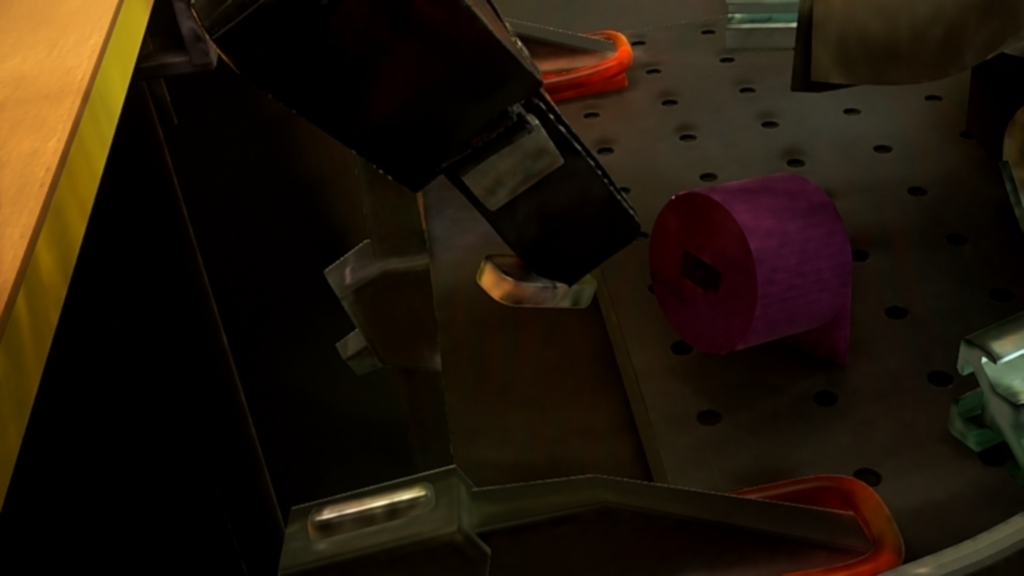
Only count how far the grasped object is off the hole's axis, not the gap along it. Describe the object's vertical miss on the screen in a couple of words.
Too far up

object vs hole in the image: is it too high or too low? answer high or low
high

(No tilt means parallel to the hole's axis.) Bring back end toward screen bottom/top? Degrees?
Toward screen bottom, 11°

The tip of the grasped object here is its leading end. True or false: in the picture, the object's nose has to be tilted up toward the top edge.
True

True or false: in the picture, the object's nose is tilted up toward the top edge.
False

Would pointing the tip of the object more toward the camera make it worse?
No

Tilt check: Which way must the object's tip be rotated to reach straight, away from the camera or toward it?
The tip must be rotated 13° toward the camera.

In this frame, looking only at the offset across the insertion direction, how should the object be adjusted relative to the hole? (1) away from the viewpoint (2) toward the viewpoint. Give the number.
2

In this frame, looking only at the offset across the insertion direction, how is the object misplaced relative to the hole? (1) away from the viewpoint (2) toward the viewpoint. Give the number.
1

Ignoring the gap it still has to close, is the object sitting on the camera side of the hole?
No

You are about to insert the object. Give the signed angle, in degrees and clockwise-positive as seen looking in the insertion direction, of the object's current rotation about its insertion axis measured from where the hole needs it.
+7°

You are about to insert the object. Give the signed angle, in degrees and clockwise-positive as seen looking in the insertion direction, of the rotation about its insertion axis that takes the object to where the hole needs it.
-7°
